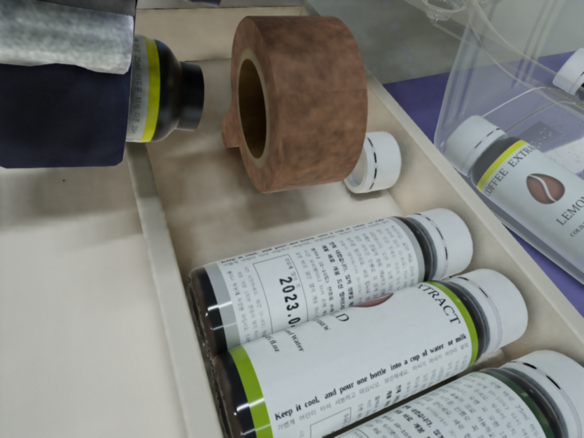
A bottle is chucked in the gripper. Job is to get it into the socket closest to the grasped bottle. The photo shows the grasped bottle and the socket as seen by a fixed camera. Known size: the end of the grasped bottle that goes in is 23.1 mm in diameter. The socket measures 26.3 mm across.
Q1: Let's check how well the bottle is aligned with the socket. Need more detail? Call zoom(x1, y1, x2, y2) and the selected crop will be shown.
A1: zoom(40, 0, 290, 250)
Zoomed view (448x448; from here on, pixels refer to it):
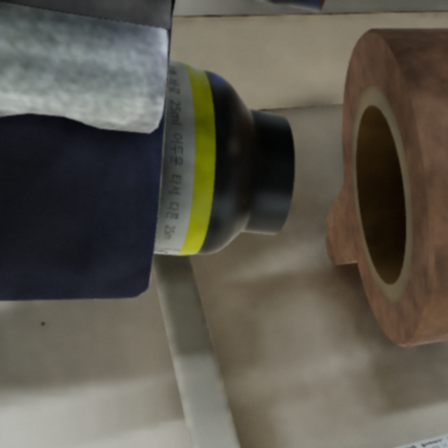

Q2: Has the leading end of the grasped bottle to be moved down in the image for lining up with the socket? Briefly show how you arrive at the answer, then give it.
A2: Leading end at (276, 175), socket at (378, 198)
Gap along the axis ≈ 15.2 mm
Pushed straight in, it lands at (381, 168)
Its miss has a component of 29.8 px up in the image
Scale that way ≈ 7.02 px/mm
Offset = 29.8 / 7.02 = 4.2 mm
Answer: yes

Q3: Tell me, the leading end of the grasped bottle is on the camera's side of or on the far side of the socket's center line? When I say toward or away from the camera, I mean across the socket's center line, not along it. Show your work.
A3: Leading end at (276, 175), socket at (378, 198)
Gap along the axis ≈ 15.2 mm
Pushed straight in, it lands at (381, 168)
Its miss has a component of 5.7 px towards the camera
Scale that way ≈ 1.8 px/mm
Offset = 5.7 / 1.8 = 3.2 mm
Answer: camera's side

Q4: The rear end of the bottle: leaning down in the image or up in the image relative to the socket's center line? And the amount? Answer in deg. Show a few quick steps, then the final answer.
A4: Leading end at (276, 175)
10 mm back along its center line: (201, 165)
If it were straight, that would be at (200, 181)
The difference has a component of 15.7 px up in the image
At about 7.99 px/mm, that's 15.7 / 7.99 = 2.0 mm
Its rear end leans asin(2.0 / 10) = 12° that way, so its leading end points down in the image
Answer: up, 12 degrees

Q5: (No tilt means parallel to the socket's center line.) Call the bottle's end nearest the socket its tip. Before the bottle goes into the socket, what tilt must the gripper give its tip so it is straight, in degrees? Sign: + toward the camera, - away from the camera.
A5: +10°

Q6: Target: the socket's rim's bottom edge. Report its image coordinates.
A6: (387, 284)

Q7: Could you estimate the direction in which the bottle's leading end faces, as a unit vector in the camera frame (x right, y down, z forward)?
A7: [0.85, -0.02, 0.52]

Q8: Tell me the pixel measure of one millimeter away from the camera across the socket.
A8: 1.7

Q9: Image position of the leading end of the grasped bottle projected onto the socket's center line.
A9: (277, 207)
